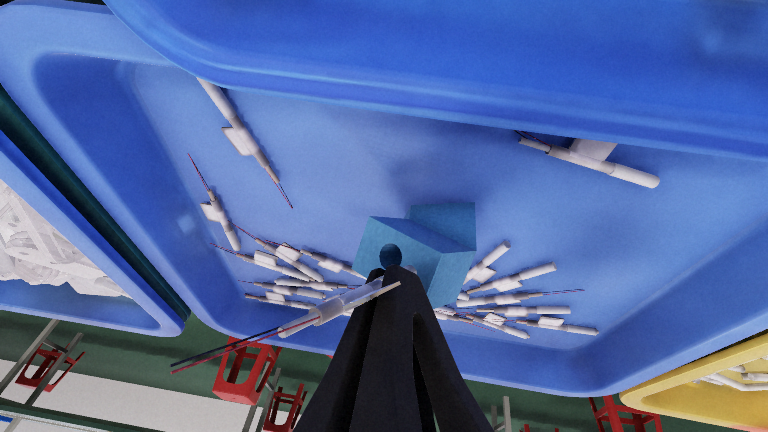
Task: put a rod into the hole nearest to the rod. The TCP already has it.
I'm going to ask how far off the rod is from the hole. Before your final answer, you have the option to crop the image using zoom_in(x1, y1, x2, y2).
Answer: zoom_in(350, 190, 500, 340)
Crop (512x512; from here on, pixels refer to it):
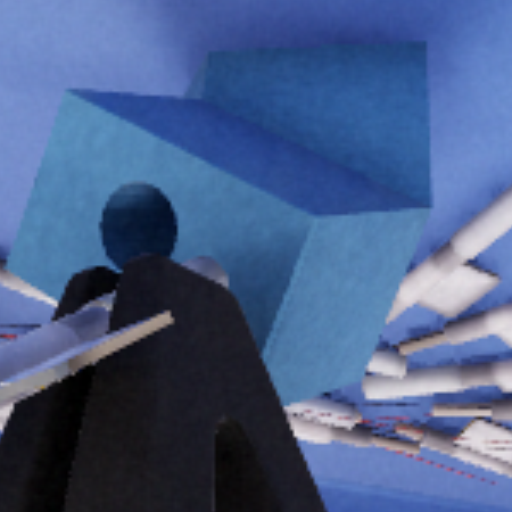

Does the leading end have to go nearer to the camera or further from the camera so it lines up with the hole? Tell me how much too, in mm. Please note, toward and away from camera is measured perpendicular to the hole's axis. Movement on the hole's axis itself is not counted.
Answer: Further, 14 mm

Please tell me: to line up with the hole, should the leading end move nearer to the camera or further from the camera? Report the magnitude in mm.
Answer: Further, 14 mm

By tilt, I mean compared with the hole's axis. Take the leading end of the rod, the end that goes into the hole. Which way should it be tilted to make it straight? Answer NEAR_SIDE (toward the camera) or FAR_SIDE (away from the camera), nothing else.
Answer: NEAR_SIDE

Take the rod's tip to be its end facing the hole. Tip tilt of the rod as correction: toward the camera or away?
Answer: As correction, the tip should be tilted 3° toward the camera.

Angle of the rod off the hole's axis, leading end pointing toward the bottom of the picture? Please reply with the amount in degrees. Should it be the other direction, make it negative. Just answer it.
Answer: -8

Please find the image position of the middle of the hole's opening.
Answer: (137, 229)

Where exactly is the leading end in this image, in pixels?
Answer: (206, 280)

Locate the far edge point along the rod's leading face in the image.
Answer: (184, 282)

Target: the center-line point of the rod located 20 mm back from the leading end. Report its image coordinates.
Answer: (101, 328)

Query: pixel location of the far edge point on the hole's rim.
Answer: (100, 234)

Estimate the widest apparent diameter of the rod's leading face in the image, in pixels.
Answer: 52 px

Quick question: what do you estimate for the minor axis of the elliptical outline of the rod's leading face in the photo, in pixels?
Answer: 43 px

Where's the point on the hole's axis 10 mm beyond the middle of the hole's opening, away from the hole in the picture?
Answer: (85, 233)

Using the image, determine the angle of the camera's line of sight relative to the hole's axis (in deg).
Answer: 35°

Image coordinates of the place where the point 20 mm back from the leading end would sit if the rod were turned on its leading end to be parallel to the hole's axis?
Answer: (88, 298)

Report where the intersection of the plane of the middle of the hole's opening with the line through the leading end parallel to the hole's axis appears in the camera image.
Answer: (250, 273)
